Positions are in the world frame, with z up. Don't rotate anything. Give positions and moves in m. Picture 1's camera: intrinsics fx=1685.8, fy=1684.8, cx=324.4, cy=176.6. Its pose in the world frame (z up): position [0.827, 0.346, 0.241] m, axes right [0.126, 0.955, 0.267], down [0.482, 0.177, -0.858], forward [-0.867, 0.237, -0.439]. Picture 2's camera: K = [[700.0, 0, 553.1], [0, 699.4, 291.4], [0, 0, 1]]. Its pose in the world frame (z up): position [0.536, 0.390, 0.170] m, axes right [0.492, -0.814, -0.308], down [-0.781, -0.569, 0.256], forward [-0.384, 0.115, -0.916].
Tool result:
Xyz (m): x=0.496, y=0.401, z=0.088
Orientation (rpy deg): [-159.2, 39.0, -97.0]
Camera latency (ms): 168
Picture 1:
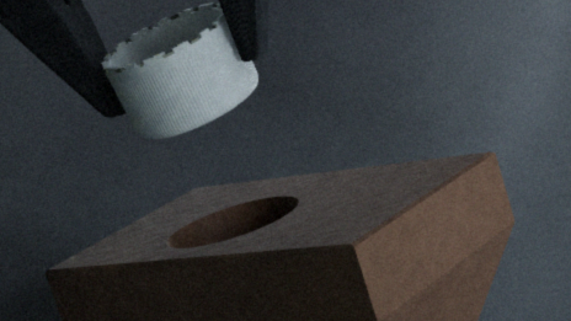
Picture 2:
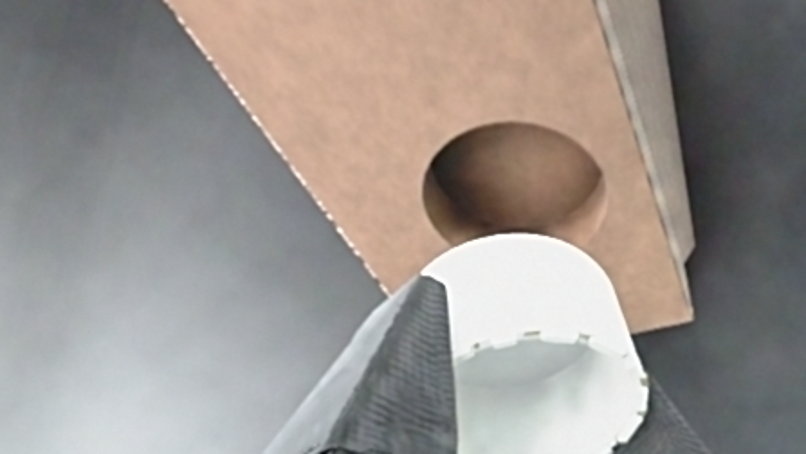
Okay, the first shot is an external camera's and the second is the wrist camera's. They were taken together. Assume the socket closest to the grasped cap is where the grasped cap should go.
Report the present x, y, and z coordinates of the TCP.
x=0.496, y=0.401, z=0.088
